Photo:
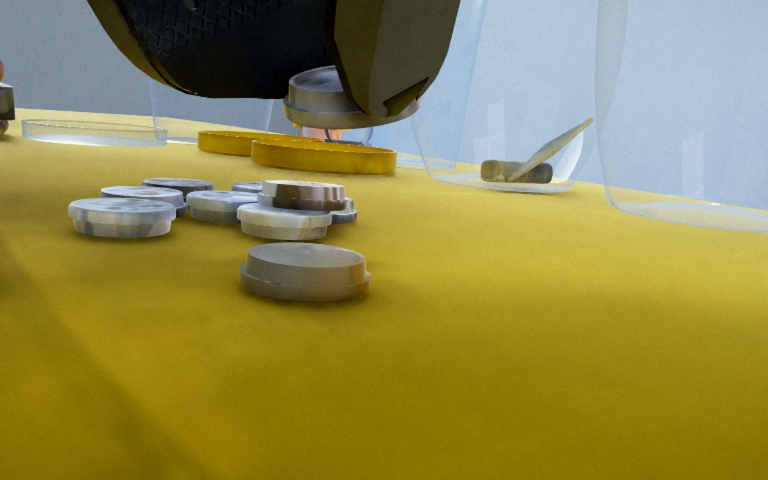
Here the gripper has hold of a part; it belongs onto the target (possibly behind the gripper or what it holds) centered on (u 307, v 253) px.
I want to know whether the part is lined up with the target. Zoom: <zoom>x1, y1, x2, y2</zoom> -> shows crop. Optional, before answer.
<zoom>230, 10, 540, 320</zoom>
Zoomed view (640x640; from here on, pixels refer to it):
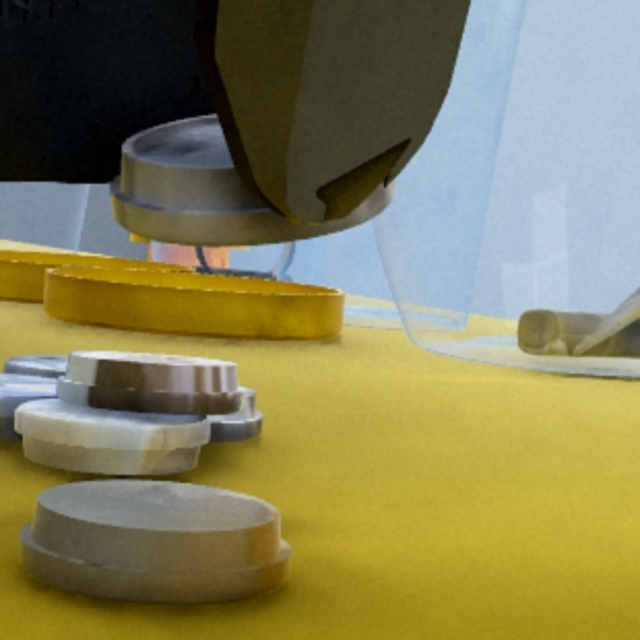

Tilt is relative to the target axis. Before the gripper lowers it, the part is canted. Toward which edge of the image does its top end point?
Left

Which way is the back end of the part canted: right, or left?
It's canted left.

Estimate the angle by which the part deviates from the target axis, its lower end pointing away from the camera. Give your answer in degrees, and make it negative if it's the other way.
14.7

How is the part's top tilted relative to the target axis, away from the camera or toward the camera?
toward

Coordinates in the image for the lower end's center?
(254, 207)

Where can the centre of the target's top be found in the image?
(159, 502)

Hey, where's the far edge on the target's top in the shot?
(163, 480)

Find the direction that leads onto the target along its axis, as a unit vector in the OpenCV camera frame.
[-0.08, 0.98, 0.17]

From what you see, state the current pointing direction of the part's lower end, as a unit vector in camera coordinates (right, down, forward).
[0.06, 0.90, 0.42]

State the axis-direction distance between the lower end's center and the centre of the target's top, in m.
0.028

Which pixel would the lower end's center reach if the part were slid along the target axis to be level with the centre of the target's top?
(233, 508)

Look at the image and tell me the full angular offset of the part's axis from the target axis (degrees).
17.1
